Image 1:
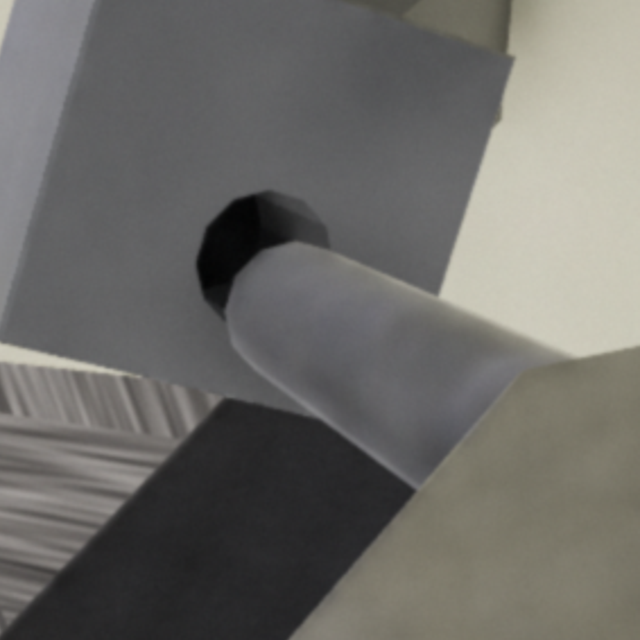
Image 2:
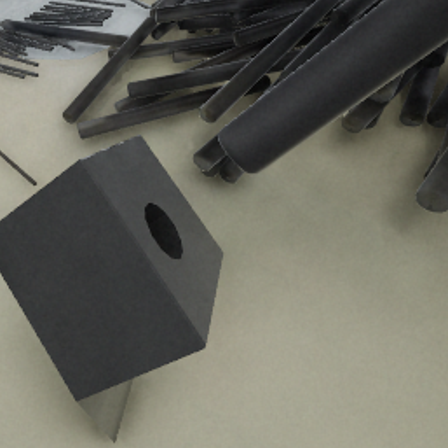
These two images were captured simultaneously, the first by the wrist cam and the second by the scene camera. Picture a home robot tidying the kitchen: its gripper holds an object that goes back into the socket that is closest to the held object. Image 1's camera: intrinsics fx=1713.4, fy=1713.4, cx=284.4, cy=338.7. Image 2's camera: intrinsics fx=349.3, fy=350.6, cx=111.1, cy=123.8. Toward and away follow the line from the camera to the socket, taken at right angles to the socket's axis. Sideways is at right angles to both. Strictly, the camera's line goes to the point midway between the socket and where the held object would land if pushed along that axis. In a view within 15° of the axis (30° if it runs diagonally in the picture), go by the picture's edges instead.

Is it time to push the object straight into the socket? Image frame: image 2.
Not yet. Swing the object's tail end 4 deg down in the image, pivoting on its leading end. Shift the object 5.5 mm down in the image and 2.1 mm away from the camera. Then slide it straight in.
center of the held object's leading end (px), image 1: [287, 307]
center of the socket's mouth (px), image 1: [265, 262]
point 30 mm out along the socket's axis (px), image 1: [395, 332]
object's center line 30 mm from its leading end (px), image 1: [420, 384]
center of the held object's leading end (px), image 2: [232, 156]
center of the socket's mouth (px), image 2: [164, 230]
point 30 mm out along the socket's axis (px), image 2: [287, 156]
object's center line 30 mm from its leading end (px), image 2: [375, 49]
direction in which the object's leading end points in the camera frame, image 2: [-0.70, 0.64, 0.33]
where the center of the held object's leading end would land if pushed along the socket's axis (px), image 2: [147, 209]
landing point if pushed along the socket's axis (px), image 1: [205, 259]
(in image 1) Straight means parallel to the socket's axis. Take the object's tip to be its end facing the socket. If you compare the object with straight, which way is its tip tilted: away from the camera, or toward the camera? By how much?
Away from the camera, 5 degrees
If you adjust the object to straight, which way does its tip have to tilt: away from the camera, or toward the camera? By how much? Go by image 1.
Toward the camera, 5 degrees
